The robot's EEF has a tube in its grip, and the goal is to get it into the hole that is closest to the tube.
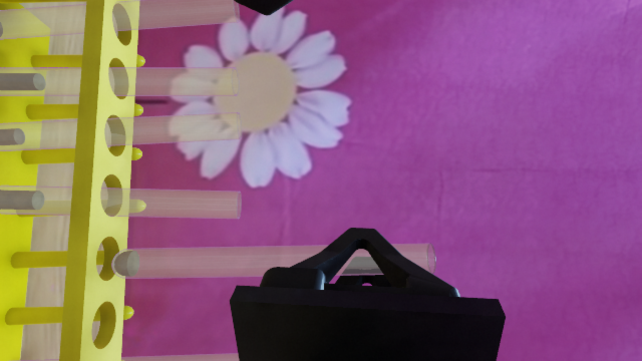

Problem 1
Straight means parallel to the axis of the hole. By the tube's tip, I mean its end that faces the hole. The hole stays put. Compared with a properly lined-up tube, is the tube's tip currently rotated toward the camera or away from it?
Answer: The tip is rotated 2° away from the camera.
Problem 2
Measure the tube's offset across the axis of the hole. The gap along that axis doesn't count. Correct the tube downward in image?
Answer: No
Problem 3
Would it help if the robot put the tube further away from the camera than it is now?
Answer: Yes
